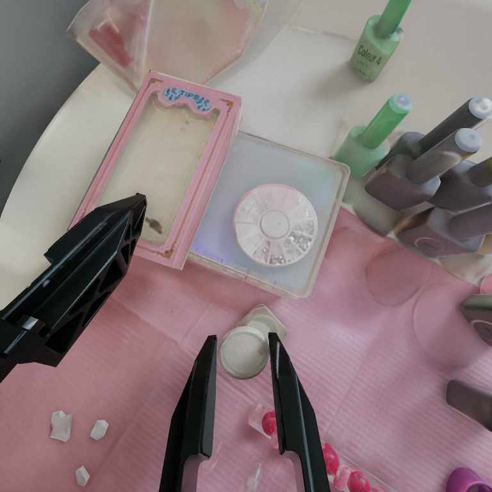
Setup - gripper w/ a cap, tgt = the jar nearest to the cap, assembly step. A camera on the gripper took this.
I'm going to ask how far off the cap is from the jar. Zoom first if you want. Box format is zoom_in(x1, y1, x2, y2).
zoom_in(180, 290, 310, 420)
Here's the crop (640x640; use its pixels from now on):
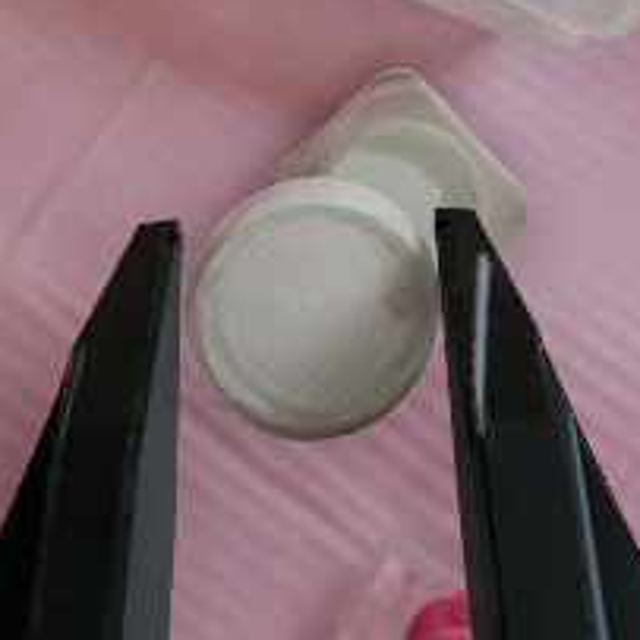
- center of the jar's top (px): [397, 213]
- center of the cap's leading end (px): [314, 296]
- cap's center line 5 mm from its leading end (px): [313, 316]
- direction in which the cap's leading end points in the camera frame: [0.01, -0.01, 1.00]
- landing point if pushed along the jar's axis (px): [316, 258]
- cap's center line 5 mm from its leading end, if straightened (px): [313, 308]
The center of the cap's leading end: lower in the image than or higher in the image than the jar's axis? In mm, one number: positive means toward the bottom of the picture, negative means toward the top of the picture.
6.1
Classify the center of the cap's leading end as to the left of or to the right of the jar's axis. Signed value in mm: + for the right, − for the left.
-11.7
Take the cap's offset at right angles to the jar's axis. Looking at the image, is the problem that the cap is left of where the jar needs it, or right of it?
It's left of it.
